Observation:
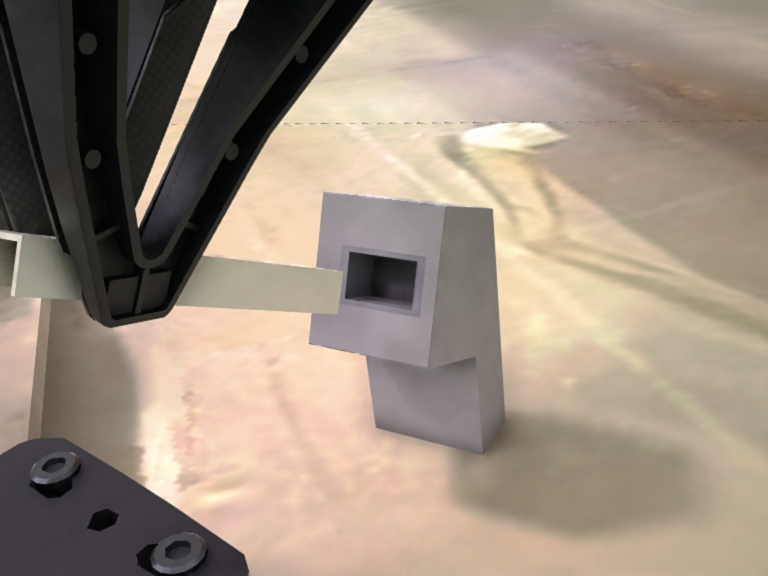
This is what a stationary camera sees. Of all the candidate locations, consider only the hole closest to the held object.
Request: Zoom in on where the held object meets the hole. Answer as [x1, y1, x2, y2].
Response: [140, 110, 480, 450]
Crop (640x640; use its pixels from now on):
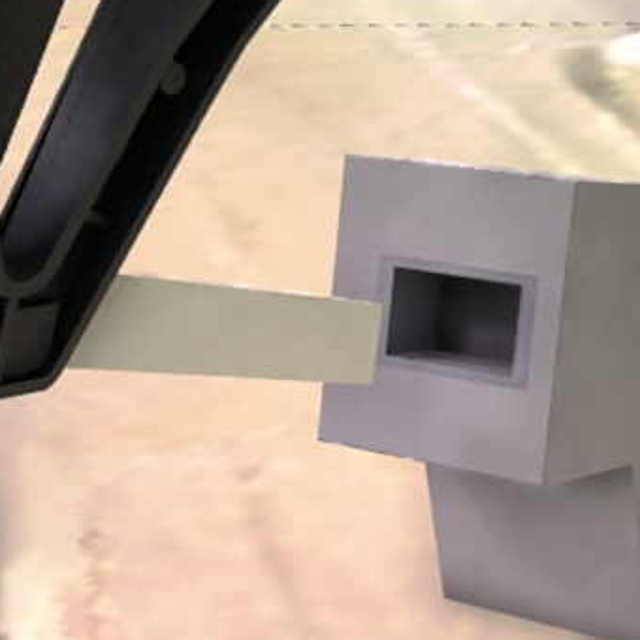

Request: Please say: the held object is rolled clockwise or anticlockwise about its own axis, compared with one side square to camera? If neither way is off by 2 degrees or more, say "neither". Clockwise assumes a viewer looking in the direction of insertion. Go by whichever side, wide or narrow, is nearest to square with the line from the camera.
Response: Clockwise

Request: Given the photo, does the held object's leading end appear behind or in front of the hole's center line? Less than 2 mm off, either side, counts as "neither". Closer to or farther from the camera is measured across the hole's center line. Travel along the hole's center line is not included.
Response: neither

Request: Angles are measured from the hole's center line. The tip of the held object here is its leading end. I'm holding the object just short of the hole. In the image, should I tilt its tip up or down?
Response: Up

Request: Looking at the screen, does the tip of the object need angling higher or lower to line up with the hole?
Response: Higher

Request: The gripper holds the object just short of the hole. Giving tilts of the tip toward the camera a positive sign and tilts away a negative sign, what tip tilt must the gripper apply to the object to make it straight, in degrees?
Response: -7°

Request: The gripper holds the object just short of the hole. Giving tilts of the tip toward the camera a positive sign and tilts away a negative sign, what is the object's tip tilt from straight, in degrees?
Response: +7°
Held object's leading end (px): [323, 335]
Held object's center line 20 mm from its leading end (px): [197, 324]
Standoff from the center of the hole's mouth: 29.5 mm
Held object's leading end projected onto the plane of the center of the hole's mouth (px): [451, 323]
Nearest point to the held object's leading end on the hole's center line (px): [324, 331]
